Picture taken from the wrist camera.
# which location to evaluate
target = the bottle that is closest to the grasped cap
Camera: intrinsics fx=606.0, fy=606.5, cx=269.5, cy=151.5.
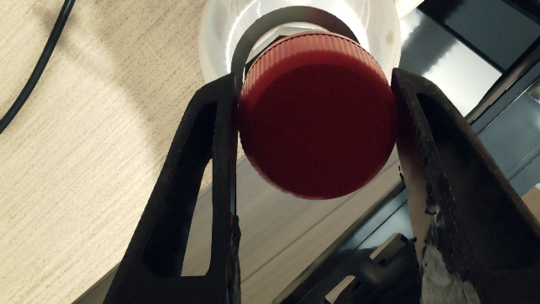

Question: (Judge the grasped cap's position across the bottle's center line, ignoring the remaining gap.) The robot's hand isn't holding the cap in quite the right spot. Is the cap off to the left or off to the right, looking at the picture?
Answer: It's off to the right.
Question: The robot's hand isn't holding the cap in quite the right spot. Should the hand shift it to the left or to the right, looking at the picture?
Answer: It should shift it to the left.
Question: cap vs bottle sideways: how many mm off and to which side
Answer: 3.5 mm, right
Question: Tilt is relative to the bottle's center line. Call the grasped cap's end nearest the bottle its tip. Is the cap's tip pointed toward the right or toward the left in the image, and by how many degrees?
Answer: Toward the left, 2°
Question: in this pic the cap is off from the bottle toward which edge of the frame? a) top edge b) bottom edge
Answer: b
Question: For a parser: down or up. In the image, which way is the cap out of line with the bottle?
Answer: down
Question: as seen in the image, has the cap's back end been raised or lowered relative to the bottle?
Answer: it's been lowered.
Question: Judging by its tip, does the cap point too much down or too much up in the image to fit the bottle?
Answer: up
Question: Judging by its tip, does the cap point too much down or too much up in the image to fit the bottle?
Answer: up
